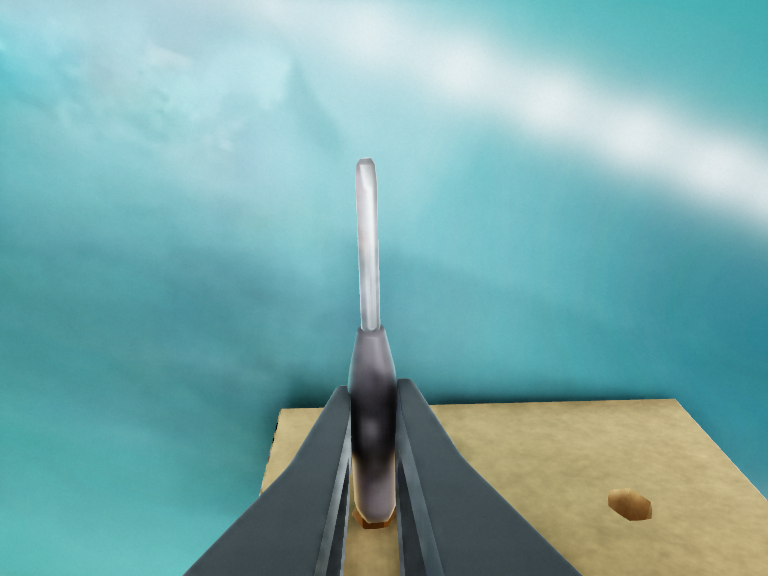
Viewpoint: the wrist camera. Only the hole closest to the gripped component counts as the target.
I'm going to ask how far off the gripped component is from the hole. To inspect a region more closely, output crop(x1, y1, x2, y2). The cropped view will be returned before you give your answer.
crop(310, 370, 490, 550)
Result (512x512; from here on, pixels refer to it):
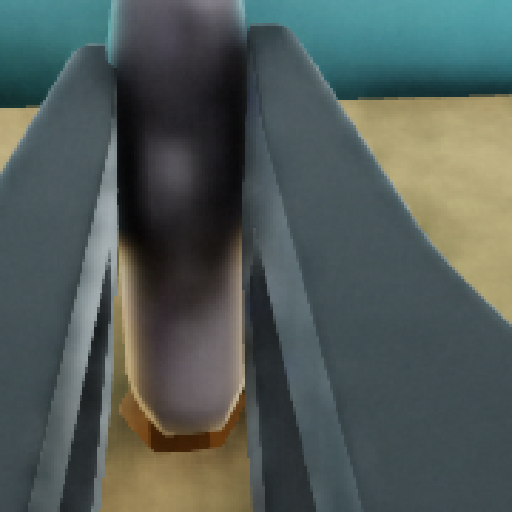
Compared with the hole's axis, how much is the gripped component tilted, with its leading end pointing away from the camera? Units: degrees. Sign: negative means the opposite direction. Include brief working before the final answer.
Leading end at (189,399)
30 mm back along its center line: (181,133)
If it were straight, that would be at (183,113)
The difference has a component of 19.5 px nearer to the camera
At about 8.19 px/mm, that's 19.5 / 8.19 = 2.4 mm
Its rear end leans asin(2.4 / 30) = 5° that way, so its leading end points further from the camera
=> +5
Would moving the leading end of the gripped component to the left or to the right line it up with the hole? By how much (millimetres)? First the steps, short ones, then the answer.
Leading end at (189,399), hole at (183,403)
Gap along the axis ≈ 0.6 mm
Pushed straight in, it lands at (189,404)
Its miss has a component of 6.1 px to the right
Scale that way ≈ 11.64 px/mm
Offset = 6.1 / 11.64 = 0.5 mm
=> 0.5 mm left
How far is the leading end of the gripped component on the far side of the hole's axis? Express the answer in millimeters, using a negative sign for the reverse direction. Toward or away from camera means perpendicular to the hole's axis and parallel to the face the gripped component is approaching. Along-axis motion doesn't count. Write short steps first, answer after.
Leading end at (189,399), hole at (183,403)
Gap along the axis ≈ 0.6 mm
Pushed straight in, it lands at (189,404)
Its miss has a component of 1.3 px nearer to the camera
Scale that way ≈ 9.34 px/mm
Offset = 1.3 / 9.34 = 0.1 mm
=> -0.1
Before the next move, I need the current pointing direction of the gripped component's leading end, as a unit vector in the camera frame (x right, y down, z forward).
[0.01, 0.88, 0.48]
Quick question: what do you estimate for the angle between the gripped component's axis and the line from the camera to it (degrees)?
38
